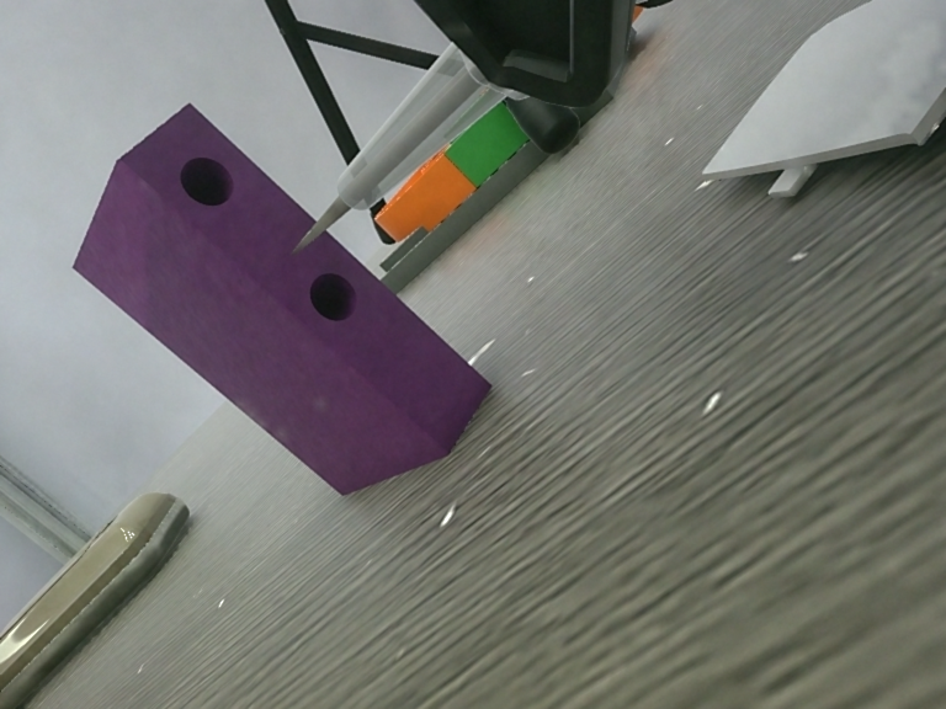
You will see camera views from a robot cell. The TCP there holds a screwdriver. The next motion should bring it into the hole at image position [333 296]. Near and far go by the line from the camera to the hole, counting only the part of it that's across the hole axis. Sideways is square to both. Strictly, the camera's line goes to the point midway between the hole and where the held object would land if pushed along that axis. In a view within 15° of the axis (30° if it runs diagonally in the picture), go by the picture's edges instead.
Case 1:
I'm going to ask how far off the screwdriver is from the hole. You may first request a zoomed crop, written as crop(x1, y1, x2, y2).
crop(170, 150, 420, 400)
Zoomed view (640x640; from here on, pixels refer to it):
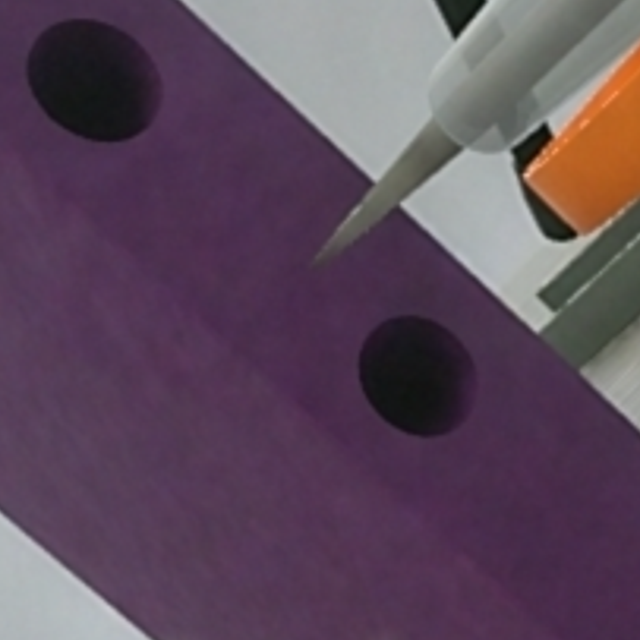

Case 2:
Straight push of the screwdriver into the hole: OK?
No. Move the screwdriver 9.8 mm toward the bottom of the picture. Then push it straight in.
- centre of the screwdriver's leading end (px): (325, 254)
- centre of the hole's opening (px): (419, 375)
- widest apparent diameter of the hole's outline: 131 px
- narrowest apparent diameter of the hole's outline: 109 px
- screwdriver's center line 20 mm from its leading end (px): (453, 127)
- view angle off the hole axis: 32°
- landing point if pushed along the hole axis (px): (310, 270)
